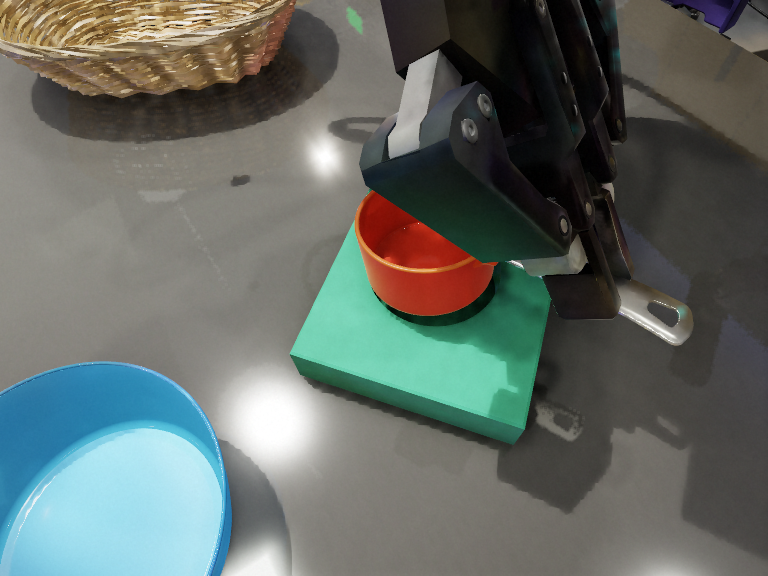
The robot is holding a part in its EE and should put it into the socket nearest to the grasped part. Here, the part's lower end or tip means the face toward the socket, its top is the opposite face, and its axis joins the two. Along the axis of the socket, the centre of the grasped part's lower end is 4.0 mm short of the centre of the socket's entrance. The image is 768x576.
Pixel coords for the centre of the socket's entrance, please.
(433, 266)
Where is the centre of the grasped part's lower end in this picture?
(428, 267)
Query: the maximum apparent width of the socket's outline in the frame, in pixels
133 px
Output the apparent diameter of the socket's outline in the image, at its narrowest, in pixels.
111 px
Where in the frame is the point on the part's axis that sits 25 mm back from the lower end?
(427, 228)
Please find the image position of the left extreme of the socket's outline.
(366, 262)
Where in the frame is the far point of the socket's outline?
(436, 214)
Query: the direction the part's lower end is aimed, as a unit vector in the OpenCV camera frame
[0.10, 0.63, 0.77]
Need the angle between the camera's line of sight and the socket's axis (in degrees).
34°
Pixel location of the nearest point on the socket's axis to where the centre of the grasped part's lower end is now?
(433, 261)
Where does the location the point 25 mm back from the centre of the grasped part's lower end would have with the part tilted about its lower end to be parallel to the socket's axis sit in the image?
(430, 234)
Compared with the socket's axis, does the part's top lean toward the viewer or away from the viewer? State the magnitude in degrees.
Away, 8°
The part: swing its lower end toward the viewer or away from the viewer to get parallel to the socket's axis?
Away
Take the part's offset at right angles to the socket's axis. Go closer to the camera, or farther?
Farther.
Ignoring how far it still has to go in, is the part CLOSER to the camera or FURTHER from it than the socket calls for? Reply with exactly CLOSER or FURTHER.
CLOSER
